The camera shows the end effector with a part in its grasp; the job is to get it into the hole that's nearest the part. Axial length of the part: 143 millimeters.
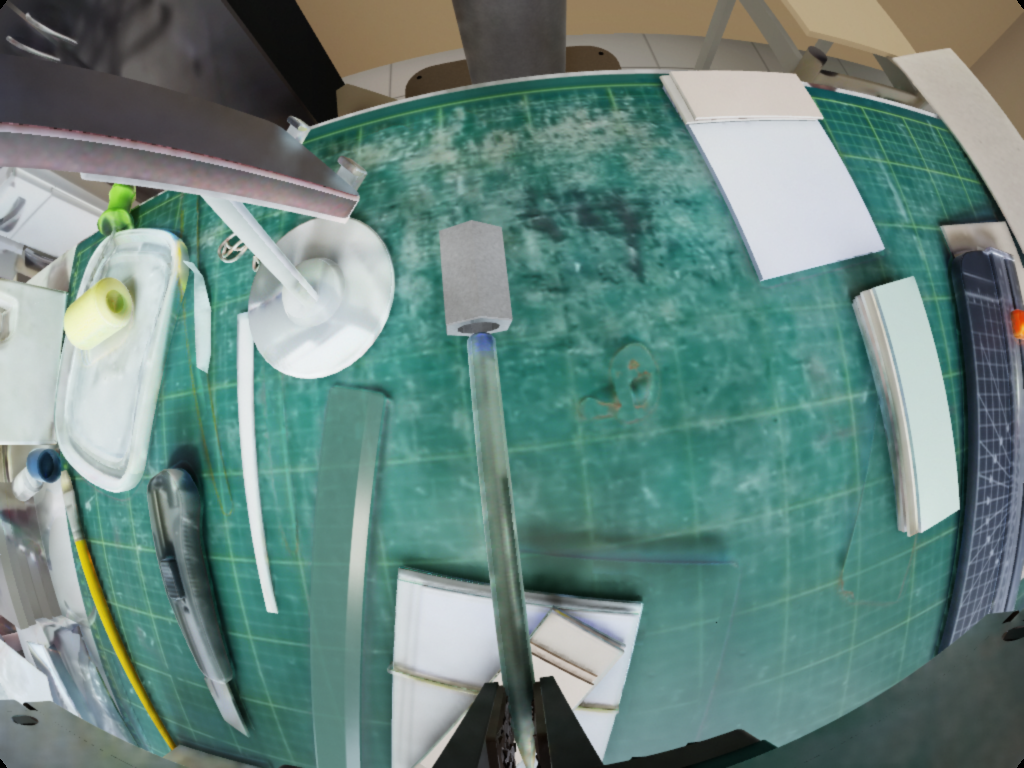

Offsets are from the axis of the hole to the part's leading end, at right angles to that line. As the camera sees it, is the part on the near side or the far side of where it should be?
the near side

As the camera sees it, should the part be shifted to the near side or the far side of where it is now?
the far side

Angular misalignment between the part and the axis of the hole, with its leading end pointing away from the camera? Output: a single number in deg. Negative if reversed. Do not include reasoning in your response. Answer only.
14

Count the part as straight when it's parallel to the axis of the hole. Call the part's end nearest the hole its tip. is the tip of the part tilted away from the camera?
yes

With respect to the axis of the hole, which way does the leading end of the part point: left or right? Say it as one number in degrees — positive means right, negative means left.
0

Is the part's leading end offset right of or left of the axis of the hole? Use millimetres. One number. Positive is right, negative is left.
0
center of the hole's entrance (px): x=478, y=328
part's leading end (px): x=480, y=337
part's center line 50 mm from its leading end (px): x=496, y=489
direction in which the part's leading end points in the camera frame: [-0.11, -0.93, 0.35]
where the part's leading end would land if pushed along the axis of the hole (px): x=479, y=320
